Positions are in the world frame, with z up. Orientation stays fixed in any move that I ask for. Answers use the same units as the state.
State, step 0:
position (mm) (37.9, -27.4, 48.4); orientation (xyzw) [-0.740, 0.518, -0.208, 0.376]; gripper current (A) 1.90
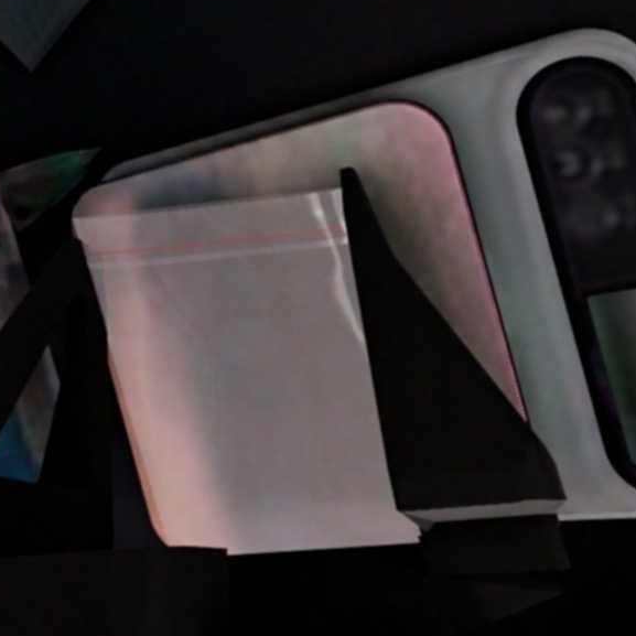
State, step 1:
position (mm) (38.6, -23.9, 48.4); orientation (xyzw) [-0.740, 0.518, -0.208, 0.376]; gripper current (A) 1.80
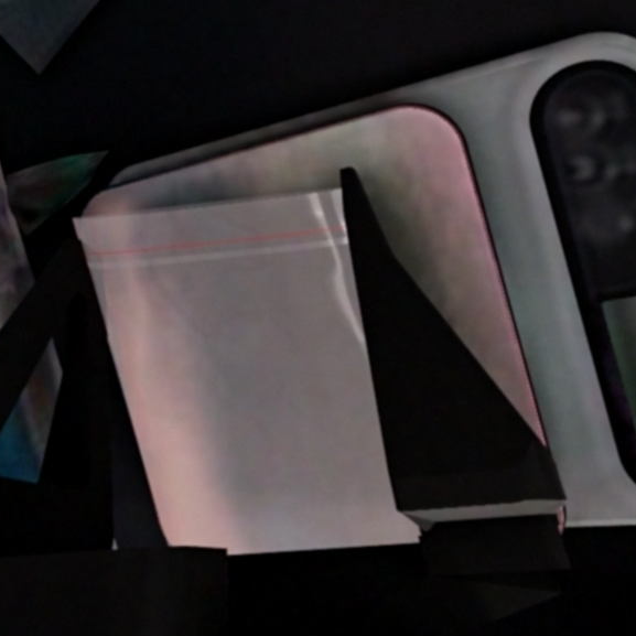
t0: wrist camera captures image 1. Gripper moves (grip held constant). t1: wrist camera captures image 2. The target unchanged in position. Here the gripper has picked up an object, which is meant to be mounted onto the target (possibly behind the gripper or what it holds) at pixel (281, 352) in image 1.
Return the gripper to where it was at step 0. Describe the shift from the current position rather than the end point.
(-0.7, -3.5, 0.0)
